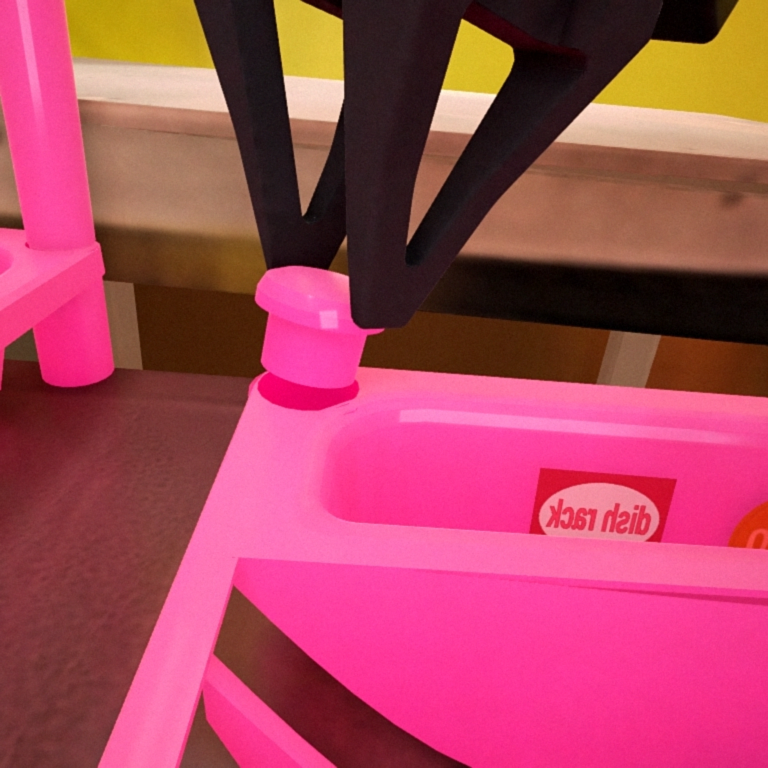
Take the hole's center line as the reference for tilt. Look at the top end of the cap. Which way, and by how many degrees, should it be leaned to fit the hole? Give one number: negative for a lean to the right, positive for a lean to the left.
+10.2°
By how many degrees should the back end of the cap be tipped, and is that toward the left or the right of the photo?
10.2°, toward the left.
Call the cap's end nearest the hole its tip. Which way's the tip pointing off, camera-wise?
Toward the camera.
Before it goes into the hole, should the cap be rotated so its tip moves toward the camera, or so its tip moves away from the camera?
It should be rotated so its tip moves away from the camera.
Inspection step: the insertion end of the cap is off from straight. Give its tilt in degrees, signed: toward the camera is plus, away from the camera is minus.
7.1°
